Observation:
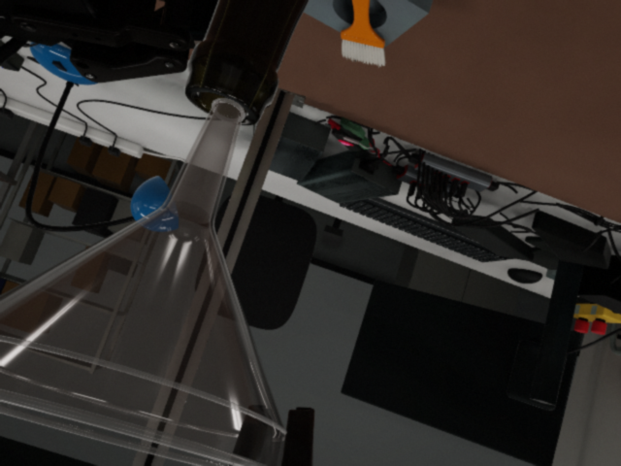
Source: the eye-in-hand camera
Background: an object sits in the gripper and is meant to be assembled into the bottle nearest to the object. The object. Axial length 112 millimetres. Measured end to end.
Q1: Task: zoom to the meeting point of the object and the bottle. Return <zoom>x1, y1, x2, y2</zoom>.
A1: <zoom>180, 60, 340, 220</zoom>
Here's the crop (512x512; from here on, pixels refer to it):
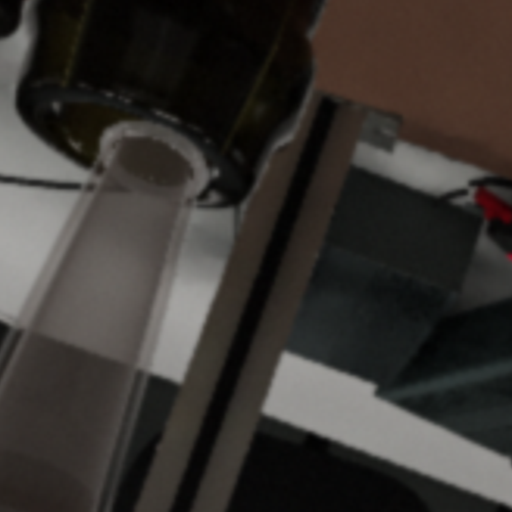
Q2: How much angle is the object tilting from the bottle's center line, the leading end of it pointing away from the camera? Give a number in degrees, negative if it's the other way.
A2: 16
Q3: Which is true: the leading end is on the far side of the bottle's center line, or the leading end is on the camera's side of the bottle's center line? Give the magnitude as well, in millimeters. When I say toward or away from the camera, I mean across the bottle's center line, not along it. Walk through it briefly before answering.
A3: Leading end at (155, 156), bottle at (133, 149)
Gap along the axis ≈ 2.4 mm
Pushed straight in, it lands at (163, 136)
Its miss has a component of 23.8 px towards the camera
Scale that way ≈ 3.1 px/mm
Offset = 23.8 / 3.1 = 7.7 mm
Answer: 7.7 mm to the camera's side
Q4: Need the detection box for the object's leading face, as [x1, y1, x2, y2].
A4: [100, 116, 210, 193]
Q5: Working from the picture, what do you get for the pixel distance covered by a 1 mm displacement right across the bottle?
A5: 9.1
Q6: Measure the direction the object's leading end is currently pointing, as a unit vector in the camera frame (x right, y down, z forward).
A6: [0.23, -0.87, 0.44]
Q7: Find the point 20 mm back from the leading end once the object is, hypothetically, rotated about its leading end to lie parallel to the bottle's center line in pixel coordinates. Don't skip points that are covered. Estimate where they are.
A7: (92, 321)
